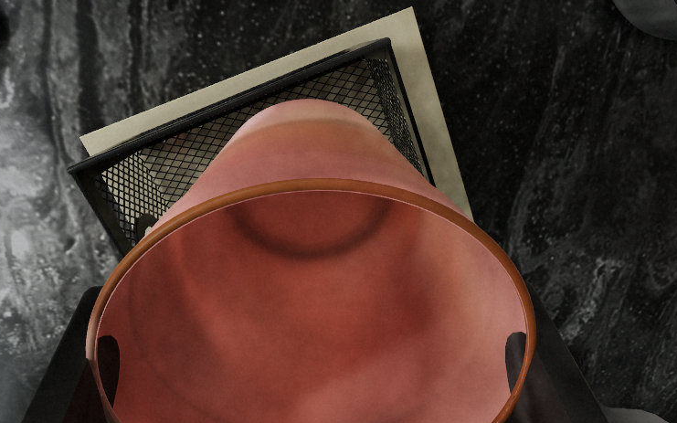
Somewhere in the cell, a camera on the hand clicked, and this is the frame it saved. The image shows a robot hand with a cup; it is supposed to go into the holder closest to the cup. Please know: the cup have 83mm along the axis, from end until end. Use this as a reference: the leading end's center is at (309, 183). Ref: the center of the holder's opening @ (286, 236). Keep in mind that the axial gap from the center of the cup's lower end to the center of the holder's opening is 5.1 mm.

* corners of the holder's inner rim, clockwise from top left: (73, 171), (386, 44), (465, 290), (206, 389)
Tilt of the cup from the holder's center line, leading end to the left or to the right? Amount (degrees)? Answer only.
1 degree right
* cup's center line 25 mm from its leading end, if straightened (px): (312, 207)
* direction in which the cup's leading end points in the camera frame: [-0.07, -0.48, 0.88]
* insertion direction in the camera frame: [-0.09, -0.34, 0.94]
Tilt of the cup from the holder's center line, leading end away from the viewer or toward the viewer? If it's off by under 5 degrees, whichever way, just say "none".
toward
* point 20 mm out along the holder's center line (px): (285, 260)
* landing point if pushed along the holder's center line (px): (308, 180)
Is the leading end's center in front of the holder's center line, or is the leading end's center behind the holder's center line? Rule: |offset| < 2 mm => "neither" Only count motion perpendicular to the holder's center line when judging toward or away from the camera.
in front
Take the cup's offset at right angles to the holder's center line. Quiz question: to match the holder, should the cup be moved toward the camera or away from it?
Away from it
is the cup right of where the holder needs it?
yes
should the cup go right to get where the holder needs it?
no
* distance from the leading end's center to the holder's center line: 21.9 mm
